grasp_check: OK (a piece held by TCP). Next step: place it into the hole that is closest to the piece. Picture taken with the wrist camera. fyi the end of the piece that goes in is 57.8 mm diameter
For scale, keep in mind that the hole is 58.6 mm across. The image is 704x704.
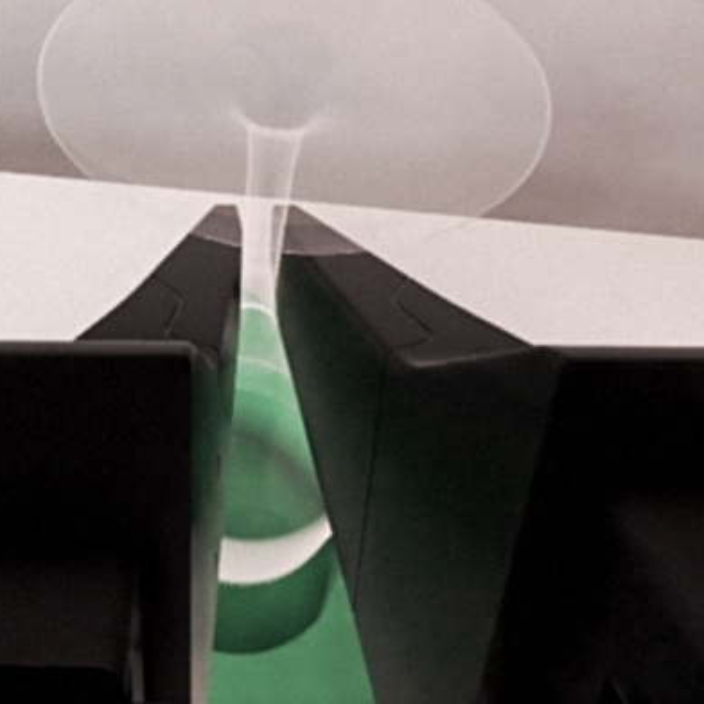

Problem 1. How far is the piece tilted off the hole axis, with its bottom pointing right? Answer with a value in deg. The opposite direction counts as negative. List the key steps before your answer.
Bottom at [236, 459]
50 mm back along its center line: [248, 373]
If it were straight, that would be at [248, 369]
The difference has a component of 0.8 px right
At about 4.88 px/mm, that's 0.8 / 4.88 = 0.2 mm
Its upper end leans asin(0.2 / 50) = 0° that way
So: 0
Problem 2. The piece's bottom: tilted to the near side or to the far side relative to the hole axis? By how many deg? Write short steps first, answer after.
If it were straight, the piece would be seen about 20° from end-on
It's seen about 19° from end-on
Its upper end leans 20 - 19 = 1° to the near side, so its bottom points to the far side
So: 1 deg to the far side
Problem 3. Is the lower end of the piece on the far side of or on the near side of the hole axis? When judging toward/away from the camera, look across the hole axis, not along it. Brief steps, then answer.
Bottom at [236, 459], hole at [233, 502]
Gap along the axis ≈ 1.9 mm
Pushed straight in, it lands at [236, 462]
Its miss has a component of 40.2 px to the far side
Scale that way ≈ 4.2 px/mm
Offset = 40.2 / 4.2 = 9.6 mm
So: far side
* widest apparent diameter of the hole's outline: 267 px
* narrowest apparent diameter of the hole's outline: 231 px
